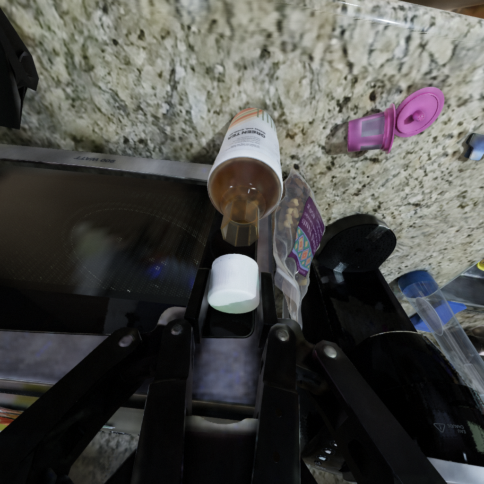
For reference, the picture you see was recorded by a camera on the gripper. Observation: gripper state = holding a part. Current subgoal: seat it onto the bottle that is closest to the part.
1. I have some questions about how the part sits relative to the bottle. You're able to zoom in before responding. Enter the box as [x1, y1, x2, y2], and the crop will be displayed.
[190, 200, 320, 330]
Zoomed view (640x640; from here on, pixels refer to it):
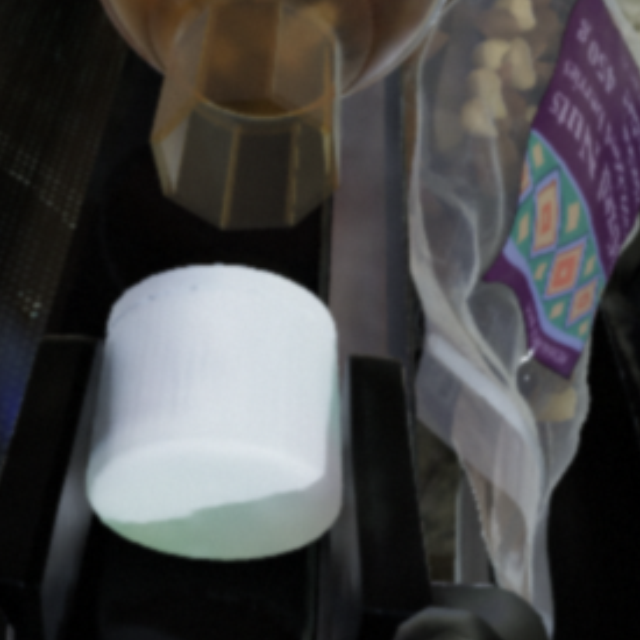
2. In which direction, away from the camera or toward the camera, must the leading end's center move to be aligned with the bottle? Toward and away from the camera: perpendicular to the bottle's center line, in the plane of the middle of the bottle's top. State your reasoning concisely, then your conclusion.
Leading end at (221, 335), bottle at (245, 164)
Gap along the axis ≈ 16.4 mm
Pushed straight on, it lands at (232, 246)
Its miss has a component of 82.7 px away from the camera
Scale that way ≈ 5.23 px/mm
Offset = 82.7 / 5.23 = 15.8 mm
So: Toward
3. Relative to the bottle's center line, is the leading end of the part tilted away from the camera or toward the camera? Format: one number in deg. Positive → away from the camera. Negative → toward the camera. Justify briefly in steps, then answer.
If it were straight, the part would be seen about 51° from end-on
It's seen about 56° from end-on
Its back end leans 56 - 51 = 5° away from the camera, so its leading end points toward the camera
So: -5
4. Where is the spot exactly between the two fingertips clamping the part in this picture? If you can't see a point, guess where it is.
(219, 393)
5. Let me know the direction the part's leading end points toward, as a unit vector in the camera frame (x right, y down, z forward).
[0.05, -0.75, 0.66]
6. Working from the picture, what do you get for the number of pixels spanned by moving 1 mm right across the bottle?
7.5
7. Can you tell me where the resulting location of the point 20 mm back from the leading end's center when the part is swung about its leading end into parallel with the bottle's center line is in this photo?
(205, 467)
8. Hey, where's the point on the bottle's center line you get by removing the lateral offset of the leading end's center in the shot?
(234, 253)
